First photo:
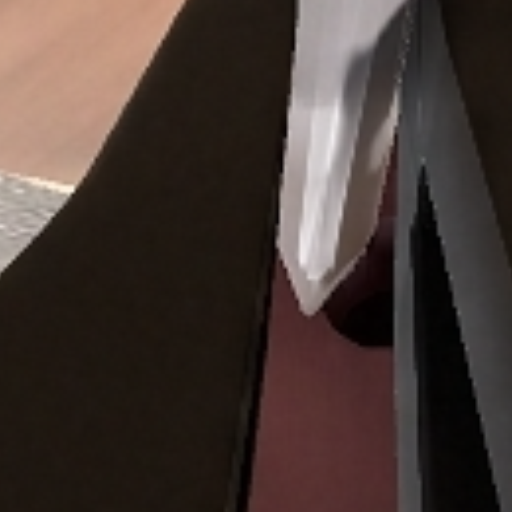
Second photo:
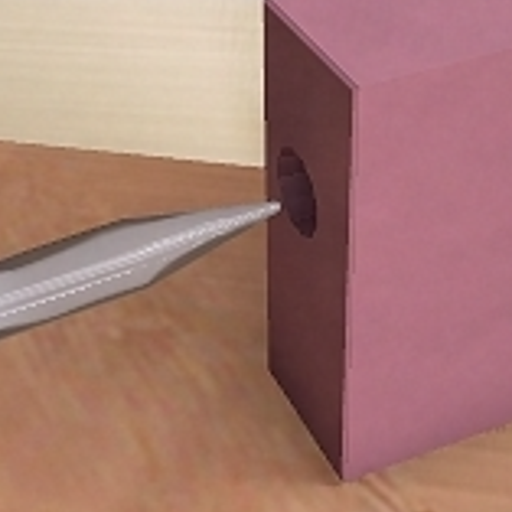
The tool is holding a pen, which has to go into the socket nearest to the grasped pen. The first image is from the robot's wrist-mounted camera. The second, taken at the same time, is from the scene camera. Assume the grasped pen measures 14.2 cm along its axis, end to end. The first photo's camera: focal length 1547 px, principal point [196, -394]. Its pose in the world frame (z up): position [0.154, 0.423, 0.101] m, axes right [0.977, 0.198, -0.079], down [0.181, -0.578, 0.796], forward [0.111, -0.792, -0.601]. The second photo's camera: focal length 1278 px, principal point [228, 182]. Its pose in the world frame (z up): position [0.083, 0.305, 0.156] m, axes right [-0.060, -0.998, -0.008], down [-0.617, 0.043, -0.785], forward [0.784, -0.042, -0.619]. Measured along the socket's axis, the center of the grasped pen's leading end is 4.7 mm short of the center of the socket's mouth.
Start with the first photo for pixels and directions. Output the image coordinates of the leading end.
[309, 310]
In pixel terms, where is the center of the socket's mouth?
[377, 281]
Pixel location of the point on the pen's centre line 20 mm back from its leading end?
[325, 186]
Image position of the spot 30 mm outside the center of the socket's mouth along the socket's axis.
[355, 166]
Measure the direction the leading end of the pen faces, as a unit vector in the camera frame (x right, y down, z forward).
[-0.01, 0.75, 0.66]
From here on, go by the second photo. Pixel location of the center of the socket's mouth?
[296, 192]
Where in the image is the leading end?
[279, 205]
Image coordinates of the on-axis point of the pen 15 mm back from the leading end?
[144, 250]
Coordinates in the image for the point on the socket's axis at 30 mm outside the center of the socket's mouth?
[38, 264]
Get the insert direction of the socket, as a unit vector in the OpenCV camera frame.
[0.92, -0.25, 0.30]
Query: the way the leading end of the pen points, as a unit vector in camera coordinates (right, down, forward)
[0.95, -0.32, 0.07]
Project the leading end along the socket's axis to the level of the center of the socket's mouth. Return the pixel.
[318, 194]
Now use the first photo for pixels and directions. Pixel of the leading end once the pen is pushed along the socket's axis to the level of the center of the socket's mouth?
[313, 324]
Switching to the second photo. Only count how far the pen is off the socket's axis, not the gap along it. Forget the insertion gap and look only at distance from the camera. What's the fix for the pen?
Move it away from the camera.
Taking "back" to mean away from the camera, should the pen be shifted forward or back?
back
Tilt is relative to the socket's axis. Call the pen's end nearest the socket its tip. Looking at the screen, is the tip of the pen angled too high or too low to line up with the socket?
Too high
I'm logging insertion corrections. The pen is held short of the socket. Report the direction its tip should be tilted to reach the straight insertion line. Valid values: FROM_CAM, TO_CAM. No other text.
FROM_CAM
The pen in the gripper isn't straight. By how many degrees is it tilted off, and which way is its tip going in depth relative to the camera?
14°, tip toward the camera
